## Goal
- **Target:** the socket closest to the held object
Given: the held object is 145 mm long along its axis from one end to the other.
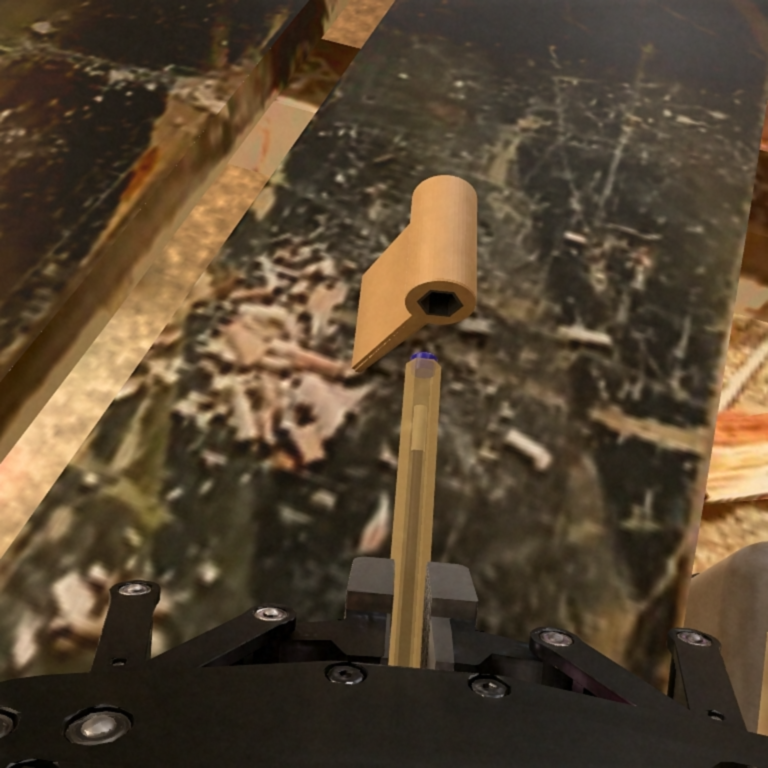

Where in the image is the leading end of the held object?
(424, 357)

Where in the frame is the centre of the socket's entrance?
(440, 303)

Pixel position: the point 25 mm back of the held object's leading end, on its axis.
(416, 465)

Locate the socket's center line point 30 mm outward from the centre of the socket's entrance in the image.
(435, 413)

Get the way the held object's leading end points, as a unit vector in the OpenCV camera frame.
[0.09, -0.91, 0.41]

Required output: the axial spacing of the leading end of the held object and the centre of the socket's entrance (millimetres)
18

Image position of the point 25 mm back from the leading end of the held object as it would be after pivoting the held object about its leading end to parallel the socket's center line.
(418, 460)

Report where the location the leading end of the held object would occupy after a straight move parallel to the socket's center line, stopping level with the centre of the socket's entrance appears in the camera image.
(427, 291)

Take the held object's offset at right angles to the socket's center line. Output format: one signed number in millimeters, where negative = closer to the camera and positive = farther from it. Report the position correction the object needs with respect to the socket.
4

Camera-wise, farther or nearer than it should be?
Nearer

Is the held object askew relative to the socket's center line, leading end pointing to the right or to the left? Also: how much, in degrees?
0.8 degrees right

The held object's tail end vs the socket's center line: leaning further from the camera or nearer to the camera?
Further

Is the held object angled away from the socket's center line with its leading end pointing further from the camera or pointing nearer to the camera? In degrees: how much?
6.5 degrees nearer
